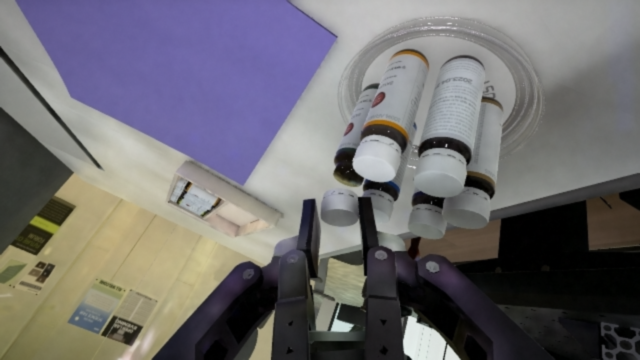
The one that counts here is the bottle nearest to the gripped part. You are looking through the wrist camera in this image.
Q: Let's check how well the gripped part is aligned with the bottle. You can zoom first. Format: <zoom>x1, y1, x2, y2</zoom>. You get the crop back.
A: <zoom>290, 150, 390, 250</zoom>
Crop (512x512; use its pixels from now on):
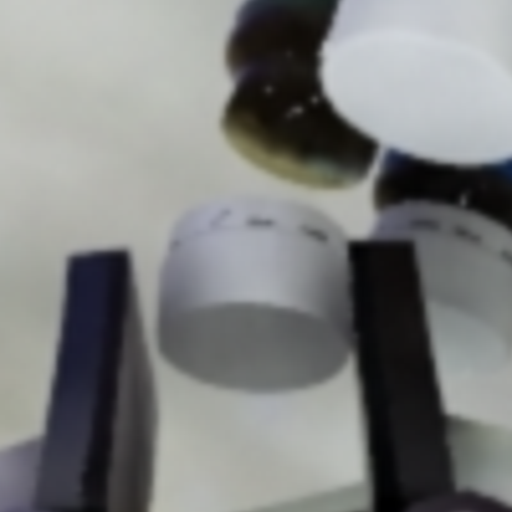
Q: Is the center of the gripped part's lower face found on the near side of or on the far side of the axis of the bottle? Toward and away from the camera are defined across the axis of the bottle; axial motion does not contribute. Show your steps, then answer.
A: Leading end at x=259, y=245, bottle at x=295, y=145
Gap along the axis ≈ 11.9 mm
Pushed straight on, it lands at x=292, y=158
Its miss has a component of 13.2 px to the far side
Scale that way ≈ 4.07 px/mm
Offset = 13.2 / 4.07 = 3.2 mm
Final answer: Far side
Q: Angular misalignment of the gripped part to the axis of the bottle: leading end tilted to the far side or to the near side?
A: Far side
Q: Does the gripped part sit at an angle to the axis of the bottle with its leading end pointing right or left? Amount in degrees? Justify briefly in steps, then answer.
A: Leading end at x=259, y=245
10 mm back along its center line: x=254, y=323
If it were straight, that would be at x=230, y=322
The difference has a component of 22.6 px right
At about 9.11 px/mm, that's 22.6 / 9.11 = 2.5 mm
Its rear end leans asin(2.5 / 10) = 14° that way, so its leading end points left
Final answer: 14° left
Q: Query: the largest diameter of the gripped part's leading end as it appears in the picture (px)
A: 181
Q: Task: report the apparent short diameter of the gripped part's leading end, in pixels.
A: 95
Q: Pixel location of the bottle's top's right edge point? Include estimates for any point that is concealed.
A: x=370, y=174
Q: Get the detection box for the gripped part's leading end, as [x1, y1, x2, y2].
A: [169, 195, 350, 291]
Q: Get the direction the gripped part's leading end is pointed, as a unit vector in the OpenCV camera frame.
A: [0.10, -0.82, 0.57]
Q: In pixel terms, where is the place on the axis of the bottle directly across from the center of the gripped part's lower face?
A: x=262, y=233
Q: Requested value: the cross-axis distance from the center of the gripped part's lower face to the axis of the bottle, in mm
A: 3.2
